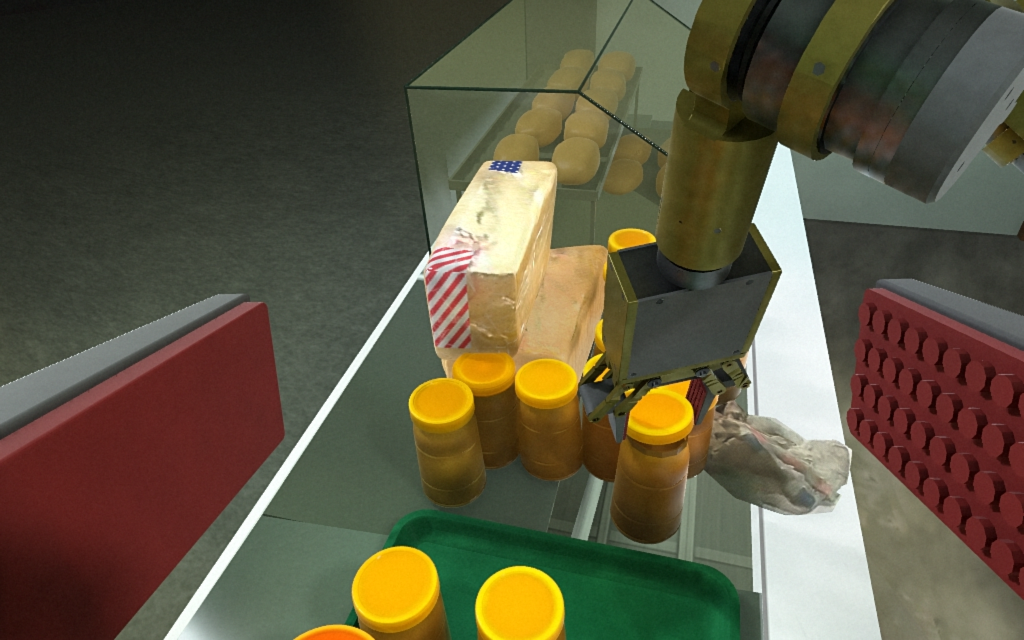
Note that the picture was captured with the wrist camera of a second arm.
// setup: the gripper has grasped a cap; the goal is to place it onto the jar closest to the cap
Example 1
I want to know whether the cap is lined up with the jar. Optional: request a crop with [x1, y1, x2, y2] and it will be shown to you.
[570, 360, 700, 490]
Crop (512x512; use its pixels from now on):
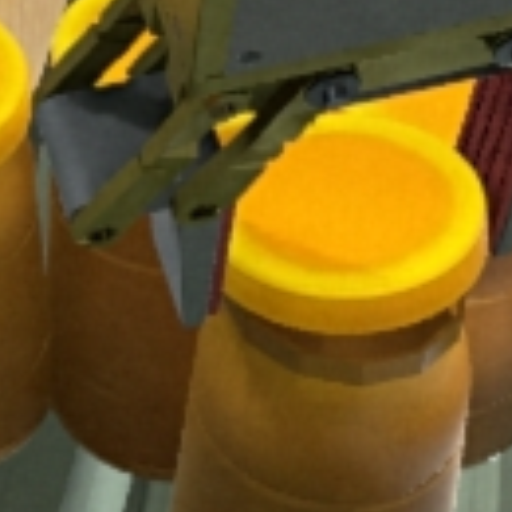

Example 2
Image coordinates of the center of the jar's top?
[345, 272]

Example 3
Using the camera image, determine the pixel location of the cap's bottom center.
[342, 237]

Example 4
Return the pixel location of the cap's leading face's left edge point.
[201, 229]

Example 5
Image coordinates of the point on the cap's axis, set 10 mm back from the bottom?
[340, 200]

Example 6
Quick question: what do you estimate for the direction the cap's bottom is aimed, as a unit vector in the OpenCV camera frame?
[0.15, 0.85, 0.51]

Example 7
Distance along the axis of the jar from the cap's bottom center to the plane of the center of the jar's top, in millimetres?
16 mm

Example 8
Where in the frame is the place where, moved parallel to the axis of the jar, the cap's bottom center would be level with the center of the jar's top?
[335, 290]

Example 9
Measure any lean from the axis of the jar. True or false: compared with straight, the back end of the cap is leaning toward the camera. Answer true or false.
false

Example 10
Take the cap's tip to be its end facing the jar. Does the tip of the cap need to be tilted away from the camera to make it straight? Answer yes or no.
yes

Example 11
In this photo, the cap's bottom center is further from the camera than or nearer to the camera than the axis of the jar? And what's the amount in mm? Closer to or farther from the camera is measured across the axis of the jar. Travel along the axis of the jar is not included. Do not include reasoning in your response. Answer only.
Nearer, 6 mm

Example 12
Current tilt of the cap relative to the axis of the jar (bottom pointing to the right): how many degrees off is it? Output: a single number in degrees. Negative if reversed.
7

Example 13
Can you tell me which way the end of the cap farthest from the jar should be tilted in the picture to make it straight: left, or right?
Right
